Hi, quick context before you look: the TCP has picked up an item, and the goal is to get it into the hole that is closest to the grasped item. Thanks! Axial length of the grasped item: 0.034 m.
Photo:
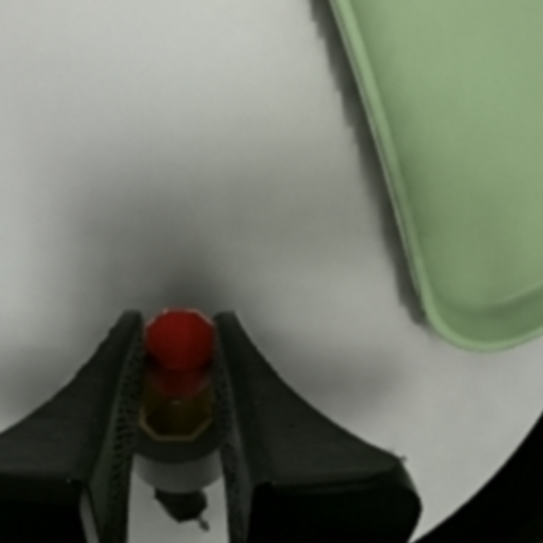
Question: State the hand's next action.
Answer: Tilt the item's rear end 6° left, pivoting on its leading end. Then guide it straight in.
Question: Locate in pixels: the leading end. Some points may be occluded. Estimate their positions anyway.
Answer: (175, 401)
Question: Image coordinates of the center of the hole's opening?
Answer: (174, 402)
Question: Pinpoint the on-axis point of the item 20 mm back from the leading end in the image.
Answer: (178, 367)
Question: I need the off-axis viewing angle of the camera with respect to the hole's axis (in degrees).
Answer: 26
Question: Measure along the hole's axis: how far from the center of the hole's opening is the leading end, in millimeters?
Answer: 2 mm
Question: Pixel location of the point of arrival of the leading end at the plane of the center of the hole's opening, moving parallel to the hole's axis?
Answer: (175, 404)
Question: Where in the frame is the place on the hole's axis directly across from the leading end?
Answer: (173, 398)
